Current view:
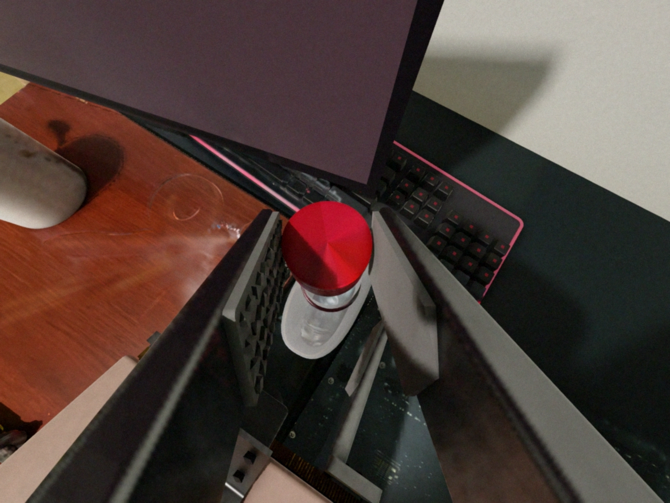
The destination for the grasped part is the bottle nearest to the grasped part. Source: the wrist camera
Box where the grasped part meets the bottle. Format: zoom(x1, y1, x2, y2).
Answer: zoom(230, 190, 400, 360)
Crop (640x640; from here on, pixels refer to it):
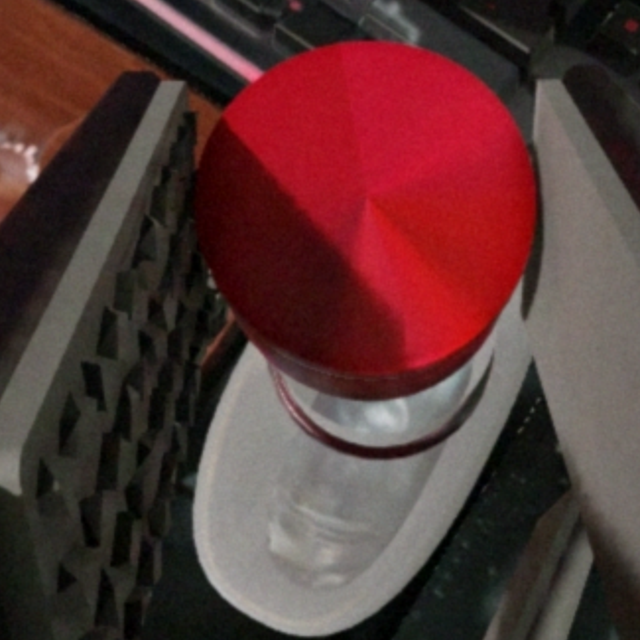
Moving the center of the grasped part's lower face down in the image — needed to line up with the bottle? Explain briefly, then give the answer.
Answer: Bottom at (368,250), bottle at (382,316)
Gap along the axis ≈ 8.1 mm
Pushed straight on, it lands at (368,269)
Its miss has a component of 46.2 px up in the image
Scale that way ≈ 8.94 px/mm
Offset = 46.2 / 8.94 = 5.2 mm
Final answer: Yes
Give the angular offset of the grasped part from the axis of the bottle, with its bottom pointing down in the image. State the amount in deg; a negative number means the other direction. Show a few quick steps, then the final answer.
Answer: Bottom at (368,250)
10 mm back along its center line: (368,223)
If it were straight, that would be at (368,222)
The difference has a component of 0.5 px down in the image
At about 10.39 px/mm, that's 0.5 / 10.39 = 0.0 mm
Its rear end leans asin(0.0 / 10) = 0° that way
Final answer: 0
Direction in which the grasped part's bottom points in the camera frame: [-0.03, 0.27, 0.96]
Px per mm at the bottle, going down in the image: 9.1
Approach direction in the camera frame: [-0.03, 0.28, 0.96]
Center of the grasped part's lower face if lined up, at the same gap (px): (384,300)
